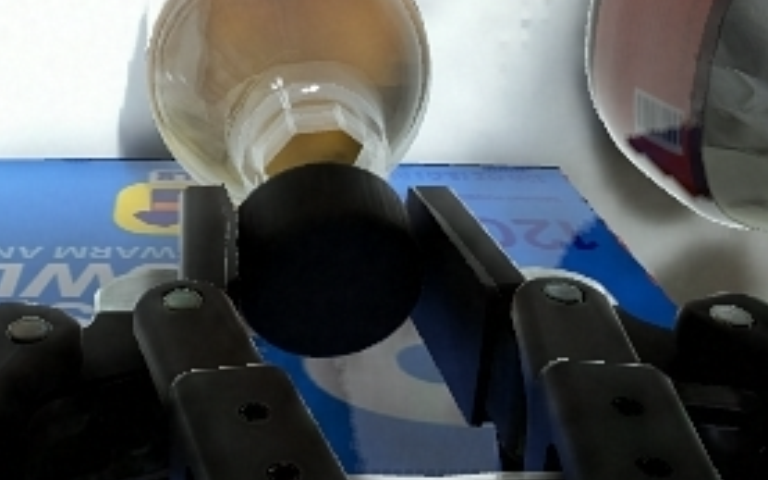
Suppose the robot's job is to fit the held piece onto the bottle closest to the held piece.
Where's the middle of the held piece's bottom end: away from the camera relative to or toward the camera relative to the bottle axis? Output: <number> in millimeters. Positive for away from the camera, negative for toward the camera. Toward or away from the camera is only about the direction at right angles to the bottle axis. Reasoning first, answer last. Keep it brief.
Leading end at [318, 238], bottle at [322, 185]
Gap along the axis ≈ 15.5 mm
Pushed straight on, it lands at [308, 199]
Its miss has a component of 10.0 px away from the camera
Scale that way ≈ 5.17 px/mm
Offset = 10.0 / 5.17 = 1.9 mm
So: 1.9
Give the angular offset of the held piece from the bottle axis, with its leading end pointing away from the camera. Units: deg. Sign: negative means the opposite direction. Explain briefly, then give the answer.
If it were straight, the held piece would be seen about 27° from end-on
It's seen about 38° from end-on
Its tail end leans 38 - 27 = 11° away from the camera, so its leading end points toward the camera
So: -11
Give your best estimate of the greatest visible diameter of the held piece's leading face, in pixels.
184 px
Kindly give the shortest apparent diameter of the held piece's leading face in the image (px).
145 px
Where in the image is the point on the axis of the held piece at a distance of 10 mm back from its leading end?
[328, 277]
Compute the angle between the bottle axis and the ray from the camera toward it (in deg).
24°
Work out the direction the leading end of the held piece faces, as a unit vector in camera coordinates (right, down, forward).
[-0.06, -0.48, 0.87]
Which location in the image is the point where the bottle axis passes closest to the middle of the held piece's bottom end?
[334, 222]
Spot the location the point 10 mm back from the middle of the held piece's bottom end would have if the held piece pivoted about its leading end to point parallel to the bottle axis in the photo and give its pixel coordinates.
[325, 267]
